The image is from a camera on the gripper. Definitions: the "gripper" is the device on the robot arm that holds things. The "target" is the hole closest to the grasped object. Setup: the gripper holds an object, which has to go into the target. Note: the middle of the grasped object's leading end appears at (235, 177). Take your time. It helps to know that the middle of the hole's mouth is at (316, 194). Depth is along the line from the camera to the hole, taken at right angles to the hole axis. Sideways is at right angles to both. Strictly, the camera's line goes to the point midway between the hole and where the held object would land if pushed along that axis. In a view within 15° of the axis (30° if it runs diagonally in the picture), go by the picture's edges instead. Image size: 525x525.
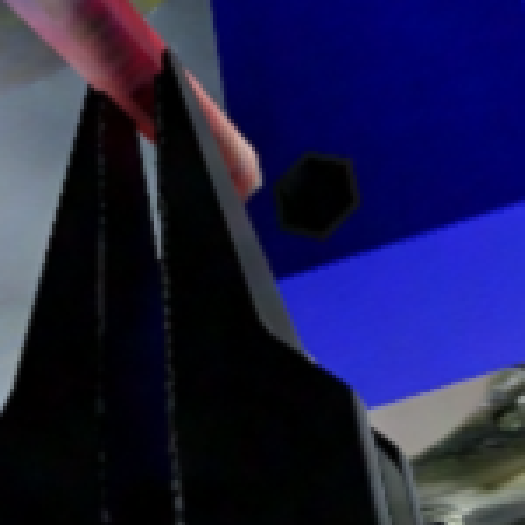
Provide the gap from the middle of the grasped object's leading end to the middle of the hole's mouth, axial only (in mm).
6 mm
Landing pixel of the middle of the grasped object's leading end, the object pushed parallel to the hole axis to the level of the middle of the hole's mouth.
(253, 199)
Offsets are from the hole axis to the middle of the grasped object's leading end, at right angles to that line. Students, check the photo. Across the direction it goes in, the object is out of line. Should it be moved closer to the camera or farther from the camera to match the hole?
Closer
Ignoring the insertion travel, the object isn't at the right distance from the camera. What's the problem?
It's too far from the camera.
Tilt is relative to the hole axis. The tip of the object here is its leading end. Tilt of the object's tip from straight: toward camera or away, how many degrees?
Away, 10°
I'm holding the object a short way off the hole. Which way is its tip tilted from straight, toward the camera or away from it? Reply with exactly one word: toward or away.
away
